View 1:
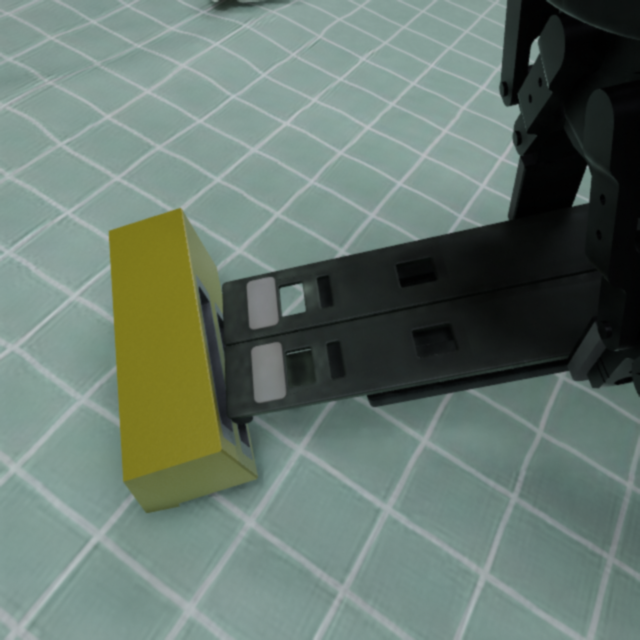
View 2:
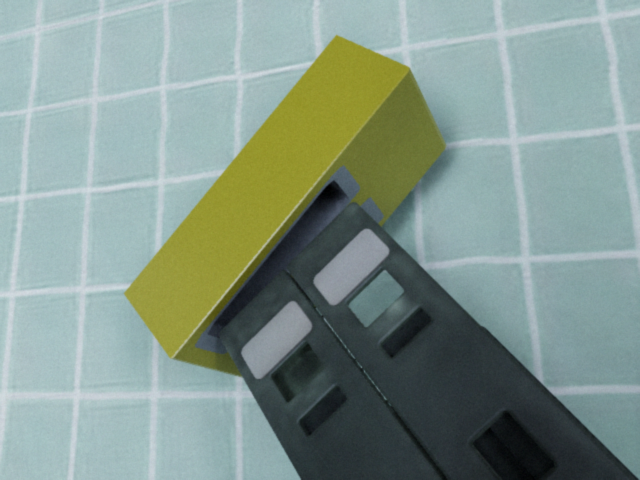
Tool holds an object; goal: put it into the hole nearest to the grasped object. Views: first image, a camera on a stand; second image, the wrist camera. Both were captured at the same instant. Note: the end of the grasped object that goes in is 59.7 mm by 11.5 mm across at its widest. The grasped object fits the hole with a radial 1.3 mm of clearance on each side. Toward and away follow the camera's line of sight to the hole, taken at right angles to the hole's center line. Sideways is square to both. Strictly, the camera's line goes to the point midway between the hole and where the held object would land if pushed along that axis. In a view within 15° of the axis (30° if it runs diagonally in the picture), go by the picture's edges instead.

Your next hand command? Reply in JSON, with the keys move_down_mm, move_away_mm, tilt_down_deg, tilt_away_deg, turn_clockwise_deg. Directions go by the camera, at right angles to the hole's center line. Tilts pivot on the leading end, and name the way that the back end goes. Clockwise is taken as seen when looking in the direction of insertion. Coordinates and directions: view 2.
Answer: {"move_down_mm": 0.4, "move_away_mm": -0.2, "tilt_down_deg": -8, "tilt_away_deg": 1, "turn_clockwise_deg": 1}
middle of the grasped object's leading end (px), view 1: [228, 350]
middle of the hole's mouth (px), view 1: [214, 355]
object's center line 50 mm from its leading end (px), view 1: [350, 325]
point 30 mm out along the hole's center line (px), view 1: [286, 332]
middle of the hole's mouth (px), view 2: [280, 263]
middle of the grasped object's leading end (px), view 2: [291, 272]
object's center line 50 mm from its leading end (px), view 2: [387, 397]
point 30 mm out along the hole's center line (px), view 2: [341, 319]
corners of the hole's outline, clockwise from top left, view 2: [332, 178], [350, 198], [232, 342], [205, 333]
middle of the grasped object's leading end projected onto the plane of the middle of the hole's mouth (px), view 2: [281, 262]
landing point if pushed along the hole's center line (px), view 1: [214, 354]
